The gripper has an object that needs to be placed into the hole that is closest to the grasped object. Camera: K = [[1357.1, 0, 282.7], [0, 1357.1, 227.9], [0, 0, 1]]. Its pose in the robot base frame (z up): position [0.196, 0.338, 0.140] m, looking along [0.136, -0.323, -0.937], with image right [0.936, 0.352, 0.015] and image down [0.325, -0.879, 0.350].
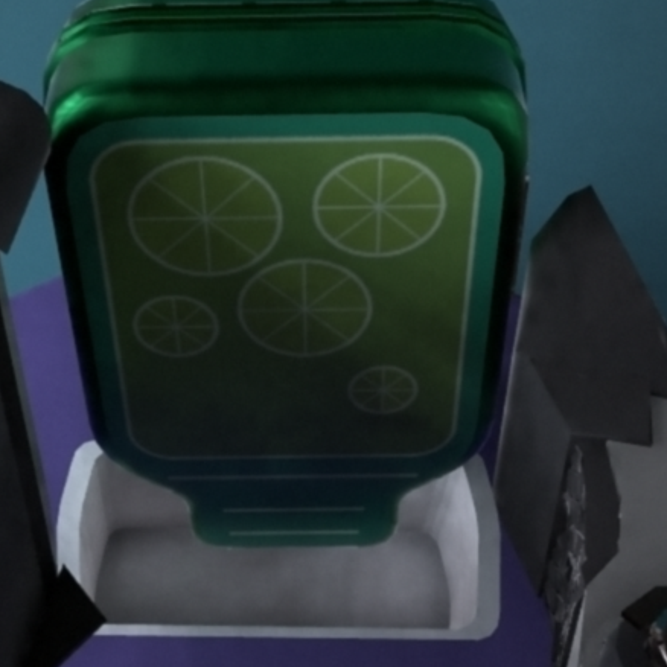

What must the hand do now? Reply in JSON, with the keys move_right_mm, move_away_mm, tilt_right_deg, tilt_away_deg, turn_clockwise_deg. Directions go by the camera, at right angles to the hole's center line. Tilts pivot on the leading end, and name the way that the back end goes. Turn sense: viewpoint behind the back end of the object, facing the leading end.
{"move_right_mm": -1.2, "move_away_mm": -4.2, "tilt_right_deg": 5, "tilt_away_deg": -12, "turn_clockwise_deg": 0}
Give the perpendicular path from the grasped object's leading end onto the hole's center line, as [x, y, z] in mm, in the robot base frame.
[-0.8, -2.7, 3.4]
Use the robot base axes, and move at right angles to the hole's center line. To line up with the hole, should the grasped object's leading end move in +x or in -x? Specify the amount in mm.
-x, 0.8 mm
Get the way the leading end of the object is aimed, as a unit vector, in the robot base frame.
[0.35, -0.86, -0.37]
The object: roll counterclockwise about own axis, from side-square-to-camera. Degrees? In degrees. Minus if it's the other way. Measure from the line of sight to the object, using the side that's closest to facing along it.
-1
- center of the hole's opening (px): (279, 535)
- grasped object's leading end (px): (294, 495)
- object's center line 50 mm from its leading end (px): (286, 158)
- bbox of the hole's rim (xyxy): [71, 448, 486, 629]
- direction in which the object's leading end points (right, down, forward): [0.02, 0.74, 0.67]
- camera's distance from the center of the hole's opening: 16.0 cm
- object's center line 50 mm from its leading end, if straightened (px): (321, 249)
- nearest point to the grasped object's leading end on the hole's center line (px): (280, 528)
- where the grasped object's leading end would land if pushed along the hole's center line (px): (293, 503)
